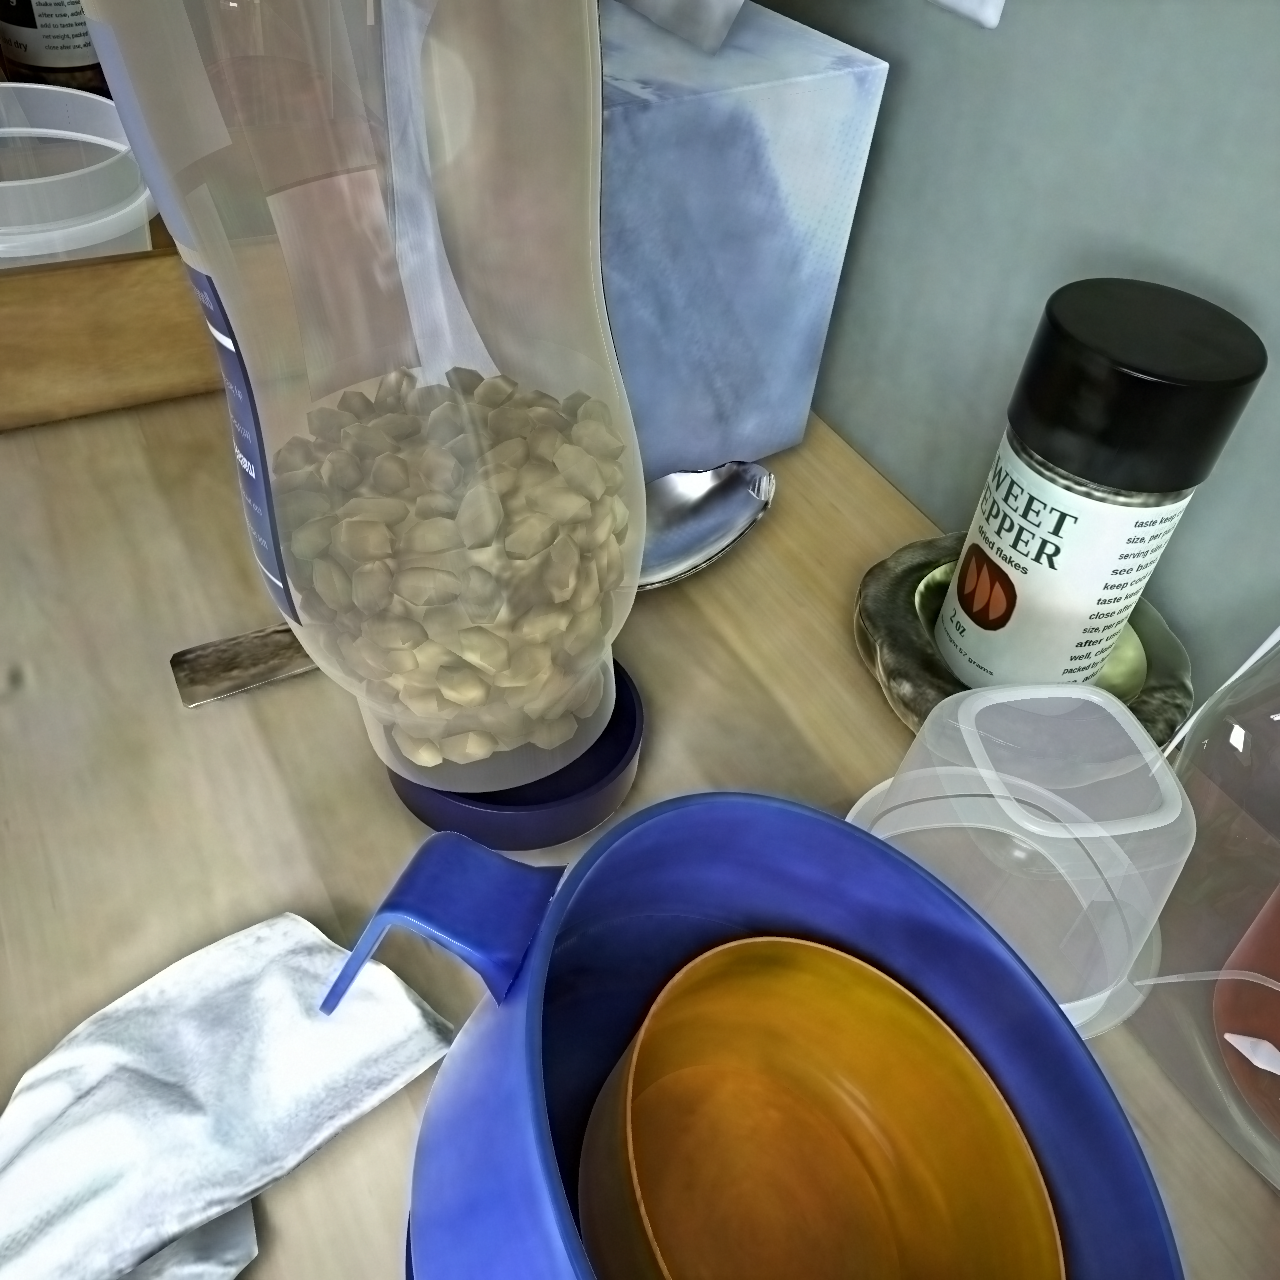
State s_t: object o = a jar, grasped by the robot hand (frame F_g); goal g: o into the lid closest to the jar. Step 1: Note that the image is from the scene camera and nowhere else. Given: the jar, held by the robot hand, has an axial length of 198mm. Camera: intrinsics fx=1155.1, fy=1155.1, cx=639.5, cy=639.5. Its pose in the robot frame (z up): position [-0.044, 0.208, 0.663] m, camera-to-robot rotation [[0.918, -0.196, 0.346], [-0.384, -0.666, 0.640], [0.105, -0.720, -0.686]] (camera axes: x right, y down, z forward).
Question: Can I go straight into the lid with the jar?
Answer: No. Swing the jar's top 9 deg right and 6 deg closer to the camera, pivoting on its lower end. Move the jar 5.9 mm right and 5.2 mm farther from the camera. Then push it straight in.
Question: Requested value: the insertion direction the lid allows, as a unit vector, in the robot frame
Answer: [0.00, 0.00, -1.00]
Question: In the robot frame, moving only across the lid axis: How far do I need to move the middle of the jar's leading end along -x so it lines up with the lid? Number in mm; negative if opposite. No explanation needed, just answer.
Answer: -7.2
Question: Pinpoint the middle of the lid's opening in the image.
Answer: (515,709)
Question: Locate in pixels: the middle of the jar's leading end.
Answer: (492,702)
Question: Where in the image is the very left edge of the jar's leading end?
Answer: (368,714)
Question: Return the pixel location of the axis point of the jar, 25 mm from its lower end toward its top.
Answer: (477,622)
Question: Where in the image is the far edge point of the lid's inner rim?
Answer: (517,624)
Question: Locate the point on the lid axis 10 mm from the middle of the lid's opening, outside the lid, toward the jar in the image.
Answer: (516,681)
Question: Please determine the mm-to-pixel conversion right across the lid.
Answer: 4.0
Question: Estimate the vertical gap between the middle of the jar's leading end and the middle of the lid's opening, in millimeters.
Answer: 7.6
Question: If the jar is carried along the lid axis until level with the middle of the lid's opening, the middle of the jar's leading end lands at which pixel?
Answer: (491,723)
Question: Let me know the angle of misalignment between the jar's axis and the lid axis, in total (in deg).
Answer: 11
